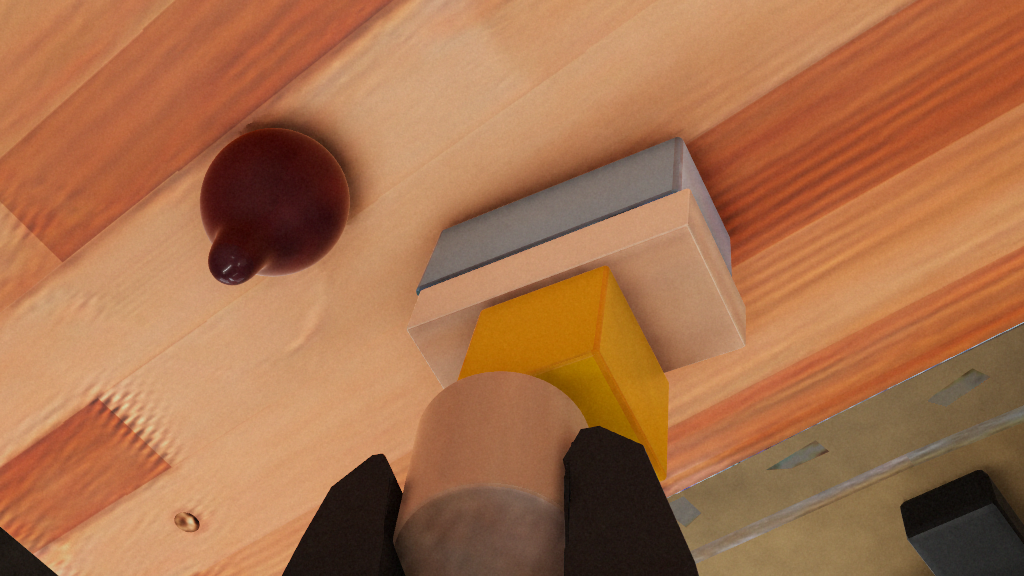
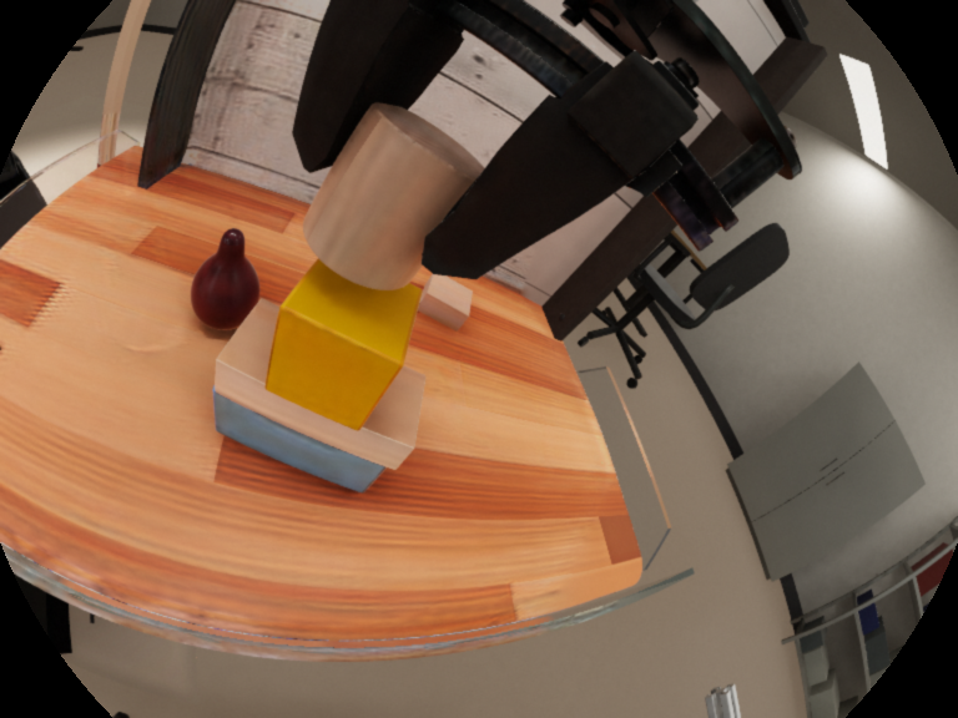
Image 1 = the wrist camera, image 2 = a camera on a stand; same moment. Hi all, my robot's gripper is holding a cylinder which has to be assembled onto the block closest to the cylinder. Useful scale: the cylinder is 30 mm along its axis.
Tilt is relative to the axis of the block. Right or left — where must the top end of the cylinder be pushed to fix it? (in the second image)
It must be pushed to the left.

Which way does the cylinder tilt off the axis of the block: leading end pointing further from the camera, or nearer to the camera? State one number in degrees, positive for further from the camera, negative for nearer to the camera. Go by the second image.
-0.5

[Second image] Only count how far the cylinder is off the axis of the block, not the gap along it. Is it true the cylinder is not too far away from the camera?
No

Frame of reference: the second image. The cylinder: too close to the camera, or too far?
Too far

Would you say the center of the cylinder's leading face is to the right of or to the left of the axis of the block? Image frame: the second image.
left

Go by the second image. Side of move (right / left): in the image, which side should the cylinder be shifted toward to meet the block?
Right
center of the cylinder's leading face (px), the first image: (503, 444)
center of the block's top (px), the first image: (558, 441)
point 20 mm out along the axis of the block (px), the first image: (545, 520)
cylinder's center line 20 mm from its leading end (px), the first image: (496, 522)
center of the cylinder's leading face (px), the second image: (359, 245)
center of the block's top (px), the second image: (361, 295)
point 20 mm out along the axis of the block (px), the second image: (399, 223)
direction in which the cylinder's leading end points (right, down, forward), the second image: [-0.63, 0.57, 0.52]
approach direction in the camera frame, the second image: [-0.55, 0.61, 0.58]
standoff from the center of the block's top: 7 mm
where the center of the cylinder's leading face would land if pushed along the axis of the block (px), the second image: (349, 268)
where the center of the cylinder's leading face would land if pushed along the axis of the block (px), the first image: (509, 419)
